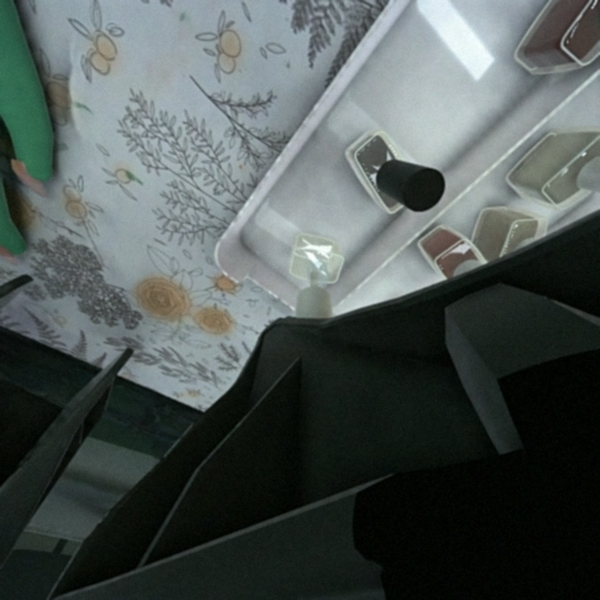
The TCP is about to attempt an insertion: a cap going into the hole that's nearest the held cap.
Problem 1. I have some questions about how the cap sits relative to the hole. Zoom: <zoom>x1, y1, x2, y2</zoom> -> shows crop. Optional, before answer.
<zoom>280, 210, 380, 310</zoom>
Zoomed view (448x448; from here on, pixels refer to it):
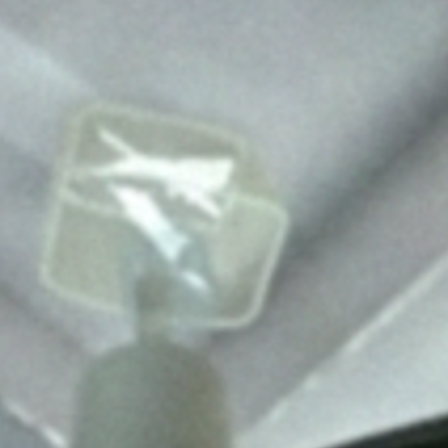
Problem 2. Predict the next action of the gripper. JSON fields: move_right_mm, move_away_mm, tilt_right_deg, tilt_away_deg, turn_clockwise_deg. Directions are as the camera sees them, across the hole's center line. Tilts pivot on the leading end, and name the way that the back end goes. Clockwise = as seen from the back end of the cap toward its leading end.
{"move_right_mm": 1.5, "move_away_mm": 5.9, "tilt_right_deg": 3, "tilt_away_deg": -1, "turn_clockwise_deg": 0}
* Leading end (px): [154, 276]
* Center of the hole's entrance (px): [170, 307]
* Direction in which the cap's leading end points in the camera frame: [0.06, -0.56, 0.83]
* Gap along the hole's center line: 0.003 m
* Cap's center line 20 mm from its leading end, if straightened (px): [163, 363]
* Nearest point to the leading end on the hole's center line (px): [172, 319]
